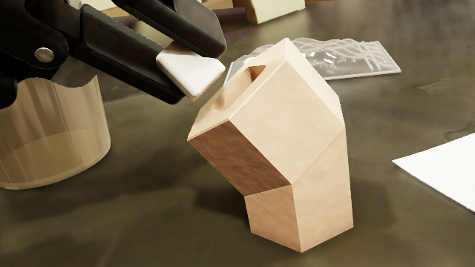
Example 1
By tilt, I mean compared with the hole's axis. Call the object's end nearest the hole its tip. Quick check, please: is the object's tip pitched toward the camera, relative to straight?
Yes
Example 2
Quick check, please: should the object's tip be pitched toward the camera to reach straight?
No
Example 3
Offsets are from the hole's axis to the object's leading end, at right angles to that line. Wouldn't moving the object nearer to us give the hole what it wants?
Yes
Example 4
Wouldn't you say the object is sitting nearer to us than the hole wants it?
No
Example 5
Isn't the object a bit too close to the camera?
No
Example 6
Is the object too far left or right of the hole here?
left
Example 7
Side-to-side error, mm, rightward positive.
-6 mm
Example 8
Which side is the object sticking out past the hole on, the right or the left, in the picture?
left
